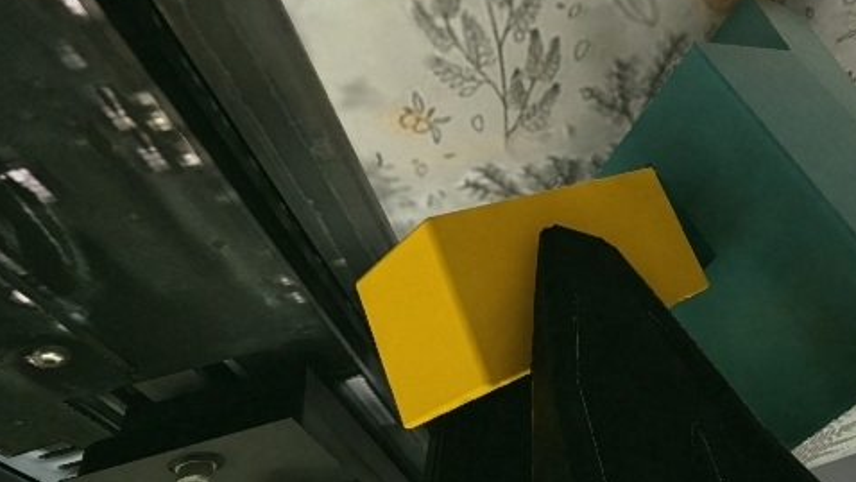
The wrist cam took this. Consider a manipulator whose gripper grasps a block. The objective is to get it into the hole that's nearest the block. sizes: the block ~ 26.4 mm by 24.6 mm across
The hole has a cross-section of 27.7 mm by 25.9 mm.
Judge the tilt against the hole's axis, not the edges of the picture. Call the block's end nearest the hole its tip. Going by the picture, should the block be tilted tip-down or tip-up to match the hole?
tip-down

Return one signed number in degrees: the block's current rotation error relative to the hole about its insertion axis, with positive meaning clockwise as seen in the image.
15

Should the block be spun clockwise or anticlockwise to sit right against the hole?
anticlockwise

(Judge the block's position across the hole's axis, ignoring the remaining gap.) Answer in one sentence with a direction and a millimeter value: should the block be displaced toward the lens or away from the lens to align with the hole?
It should be displaced 9.8 mm away from the lens.

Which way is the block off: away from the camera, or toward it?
toward

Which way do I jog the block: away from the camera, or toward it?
away

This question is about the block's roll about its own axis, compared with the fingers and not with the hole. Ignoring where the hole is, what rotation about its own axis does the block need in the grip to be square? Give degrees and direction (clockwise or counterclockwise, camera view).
3° counterclockwise

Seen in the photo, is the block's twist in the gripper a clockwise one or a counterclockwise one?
It's a clockwise twist.
